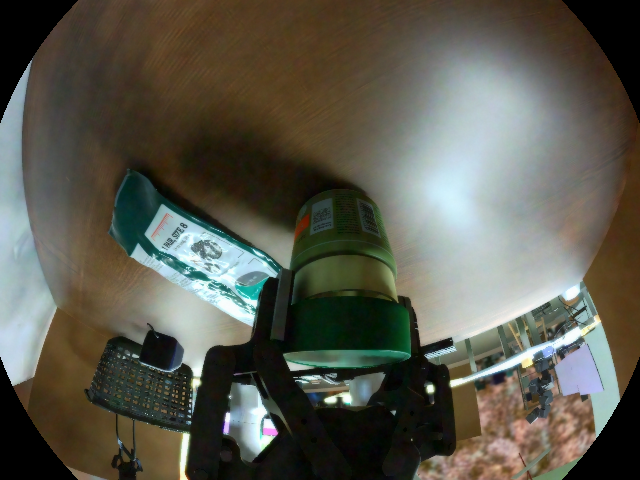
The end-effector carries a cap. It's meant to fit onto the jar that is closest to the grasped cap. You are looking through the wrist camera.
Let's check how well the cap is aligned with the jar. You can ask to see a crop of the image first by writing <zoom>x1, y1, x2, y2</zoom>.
<zoom>230, 220, 460, 450</zoom>
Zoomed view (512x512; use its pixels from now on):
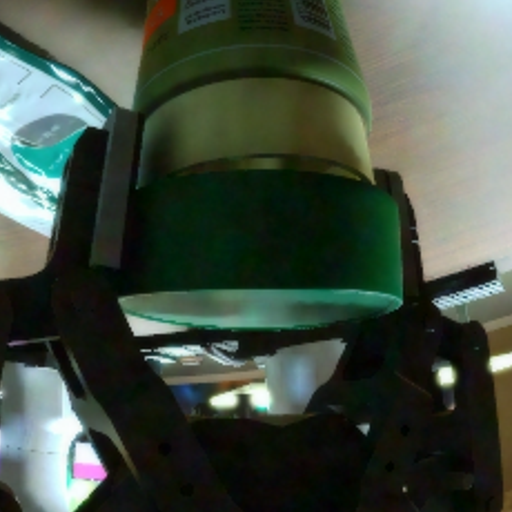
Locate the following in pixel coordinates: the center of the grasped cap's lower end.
(256, 224)
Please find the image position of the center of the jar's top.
(256, 214)
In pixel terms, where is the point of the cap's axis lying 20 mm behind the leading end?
(256, 304)
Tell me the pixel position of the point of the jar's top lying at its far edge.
(258, 255)
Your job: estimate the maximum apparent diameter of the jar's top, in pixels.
241 px
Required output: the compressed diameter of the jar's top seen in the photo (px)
100 px
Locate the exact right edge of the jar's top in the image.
(376, 204)
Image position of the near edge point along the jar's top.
(253, 153)
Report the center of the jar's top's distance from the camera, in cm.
13.5 cm
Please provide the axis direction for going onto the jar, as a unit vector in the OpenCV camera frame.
[0.01, -0.73, 0.68]
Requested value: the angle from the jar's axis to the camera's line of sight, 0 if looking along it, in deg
66°
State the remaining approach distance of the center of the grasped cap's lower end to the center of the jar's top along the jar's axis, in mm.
4.5 mm
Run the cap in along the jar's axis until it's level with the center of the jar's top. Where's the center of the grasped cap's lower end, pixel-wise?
(256, 208)
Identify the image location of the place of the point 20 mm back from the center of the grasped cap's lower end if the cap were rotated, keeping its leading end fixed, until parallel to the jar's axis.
(260, 302)
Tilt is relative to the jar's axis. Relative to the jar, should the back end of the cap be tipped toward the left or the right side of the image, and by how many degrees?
Toward the right side, 3 degrees
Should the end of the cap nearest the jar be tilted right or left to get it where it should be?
left
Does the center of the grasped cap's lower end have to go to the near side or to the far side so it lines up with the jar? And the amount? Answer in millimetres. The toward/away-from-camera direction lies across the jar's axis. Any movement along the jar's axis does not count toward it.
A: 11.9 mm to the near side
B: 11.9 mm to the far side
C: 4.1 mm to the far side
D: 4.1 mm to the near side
C
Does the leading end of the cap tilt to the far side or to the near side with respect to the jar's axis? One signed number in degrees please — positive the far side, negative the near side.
-5
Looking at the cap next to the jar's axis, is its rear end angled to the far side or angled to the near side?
Far side
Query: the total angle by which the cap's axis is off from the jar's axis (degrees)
6°
